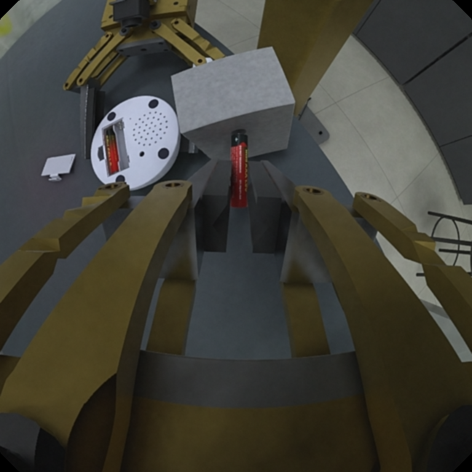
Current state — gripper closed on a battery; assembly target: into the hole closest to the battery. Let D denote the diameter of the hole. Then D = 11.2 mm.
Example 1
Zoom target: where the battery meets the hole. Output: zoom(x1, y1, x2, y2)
zoom(210, 90, 310, 190)
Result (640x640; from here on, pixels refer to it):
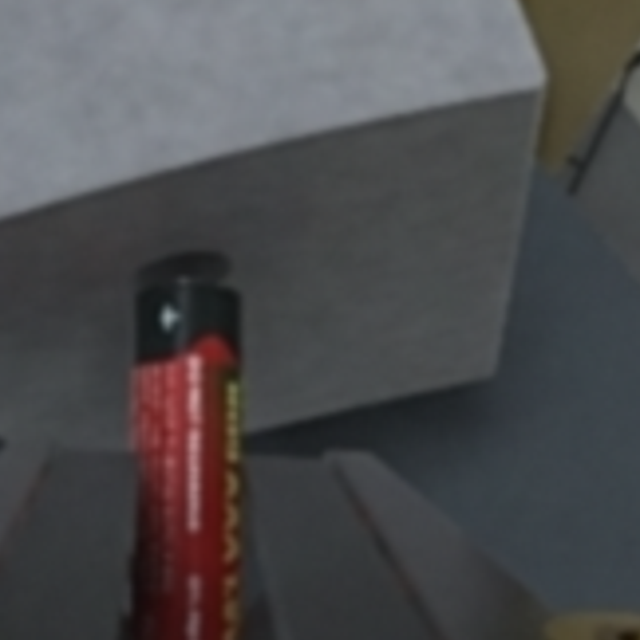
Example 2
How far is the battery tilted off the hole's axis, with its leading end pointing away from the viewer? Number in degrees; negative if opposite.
-9
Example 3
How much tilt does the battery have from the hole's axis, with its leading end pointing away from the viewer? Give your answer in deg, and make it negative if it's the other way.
-9
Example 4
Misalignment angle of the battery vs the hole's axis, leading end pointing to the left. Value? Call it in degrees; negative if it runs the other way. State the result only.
-14
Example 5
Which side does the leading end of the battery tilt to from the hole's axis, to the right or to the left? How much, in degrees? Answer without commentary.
right, 14°
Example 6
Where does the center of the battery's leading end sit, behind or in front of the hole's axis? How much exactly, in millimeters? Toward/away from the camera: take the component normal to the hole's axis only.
in front, 8.1 mm
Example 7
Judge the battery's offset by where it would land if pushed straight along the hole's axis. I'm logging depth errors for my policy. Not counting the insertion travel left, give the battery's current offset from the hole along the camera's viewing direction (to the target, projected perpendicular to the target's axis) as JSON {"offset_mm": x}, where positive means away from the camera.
{"offset_mm": -8.1}
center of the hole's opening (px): [178, 276]
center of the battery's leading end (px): [187, 282]
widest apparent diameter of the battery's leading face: 111 px
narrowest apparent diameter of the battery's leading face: 24 px
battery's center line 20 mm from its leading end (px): [186, 490]
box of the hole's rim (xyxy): [123, 251, 233, 300]
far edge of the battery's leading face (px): [192, 294]
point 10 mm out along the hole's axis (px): [201, 365]
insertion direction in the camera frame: [-0.22, -0.97, -0.05]
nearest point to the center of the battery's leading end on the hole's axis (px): [188, 314]
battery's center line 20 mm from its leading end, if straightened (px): [238, 478]
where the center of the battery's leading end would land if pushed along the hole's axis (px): [177, 243]
